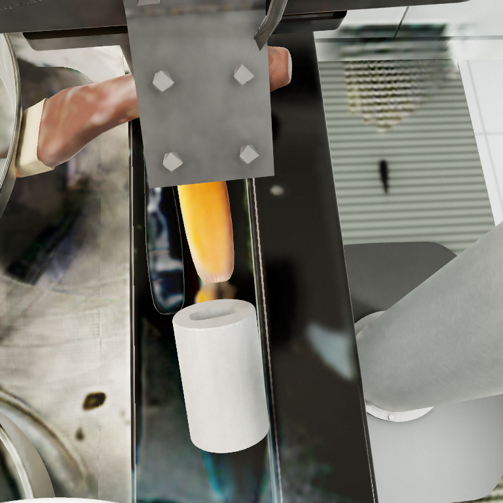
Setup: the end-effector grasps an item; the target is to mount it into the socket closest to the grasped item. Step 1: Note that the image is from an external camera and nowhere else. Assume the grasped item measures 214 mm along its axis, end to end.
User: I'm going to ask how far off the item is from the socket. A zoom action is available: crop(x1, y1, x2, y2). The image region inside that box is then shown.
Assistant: crop(160, 170, 320, 330)
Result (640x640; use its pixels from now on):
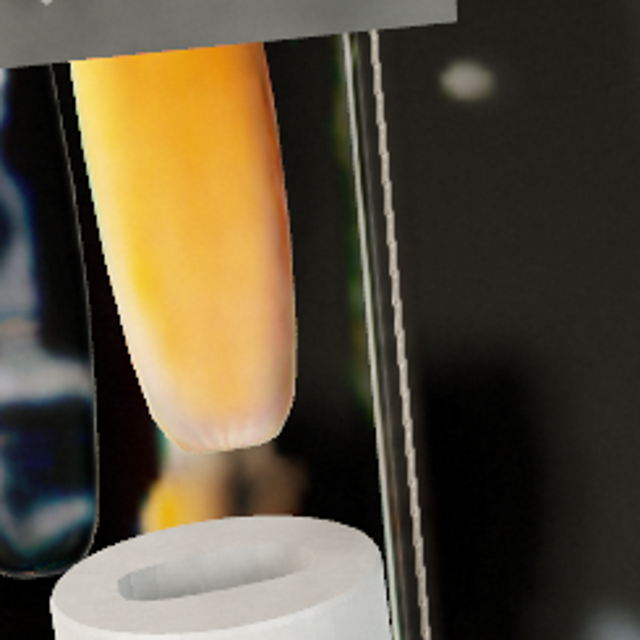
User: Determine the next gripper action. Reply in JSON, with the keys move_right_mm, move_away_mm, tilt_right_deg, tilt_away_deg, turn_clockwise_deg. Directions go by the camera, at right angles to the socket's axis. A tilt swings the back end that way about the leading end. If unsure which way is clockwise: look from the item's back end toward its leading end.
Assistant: {"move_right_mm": -2.9, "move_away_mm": -0.6, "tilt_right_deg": 2, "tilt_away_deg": -13, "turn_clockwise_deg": 0}
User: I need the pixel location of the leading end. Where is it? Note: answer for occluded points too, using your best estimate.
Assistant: (231, 448)
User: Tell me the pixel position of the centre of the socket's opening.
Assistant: (215, 571)
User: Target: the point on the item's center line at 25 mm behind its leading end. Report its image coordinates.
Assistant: (183, 170)
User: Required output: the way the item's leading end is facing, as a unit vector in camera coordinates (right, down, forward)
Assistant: [0.17, 0.99, 0.01]
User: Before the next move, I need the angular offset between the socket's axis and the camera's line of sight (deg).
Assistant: 71°
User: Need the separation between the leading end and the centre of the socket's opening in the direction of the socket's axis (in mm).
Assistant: 10.9 mm
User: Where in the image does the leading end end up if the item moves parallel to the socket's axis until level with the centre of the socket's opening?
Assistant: (246, 564)
